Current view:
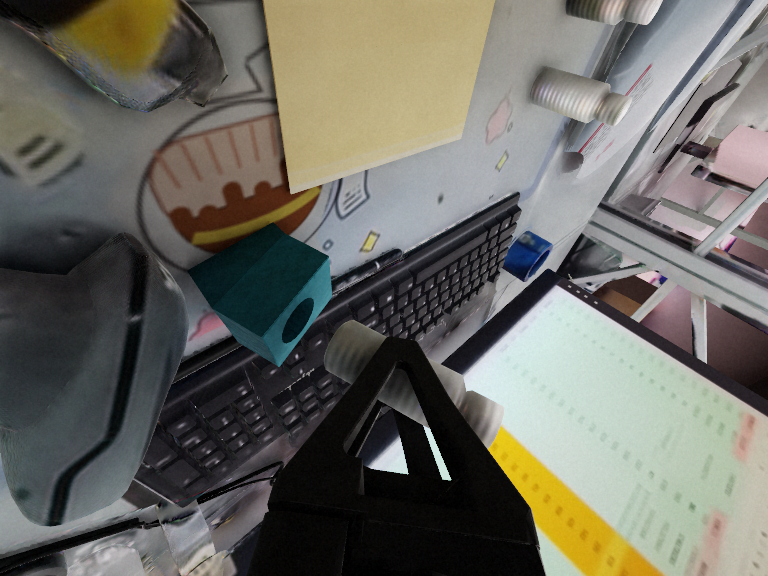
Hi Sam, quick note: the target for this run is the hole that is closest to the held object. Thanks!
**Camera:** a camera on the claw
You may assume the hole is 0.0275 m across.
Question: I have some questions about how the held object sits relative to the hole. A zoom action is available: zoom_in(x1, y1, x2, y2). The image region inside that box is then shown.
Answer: zoom_in(200, 80, 600, 480)
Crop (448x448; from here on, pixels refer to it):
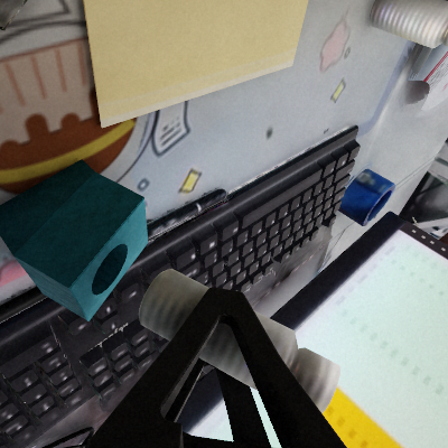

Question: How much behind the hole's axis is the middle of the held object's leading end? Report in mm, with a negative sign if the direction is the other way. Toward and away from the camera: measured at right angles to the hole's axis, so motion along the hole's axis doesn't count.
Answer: -12.2

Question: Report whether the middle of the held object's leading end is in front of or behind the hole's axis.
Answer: In front

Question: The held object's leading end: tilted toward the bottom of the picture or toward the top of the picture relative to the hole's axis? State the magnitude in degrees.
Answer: Down, 1°

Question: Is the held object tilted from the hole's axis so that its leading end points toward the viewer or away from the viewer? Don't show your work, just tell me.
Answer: Away
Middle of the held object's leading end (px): (154, 294)
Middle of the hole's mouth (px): (110, 269)
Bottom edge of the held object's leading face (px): (138, 322)
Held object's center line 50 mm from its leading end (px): (259, 351)
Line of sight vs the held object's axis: 73°
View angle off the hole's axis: 70°

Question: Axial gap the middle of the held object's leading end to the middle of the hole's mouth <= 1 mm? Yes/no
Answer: No
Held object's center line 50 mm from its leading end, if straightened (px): (258, 353)
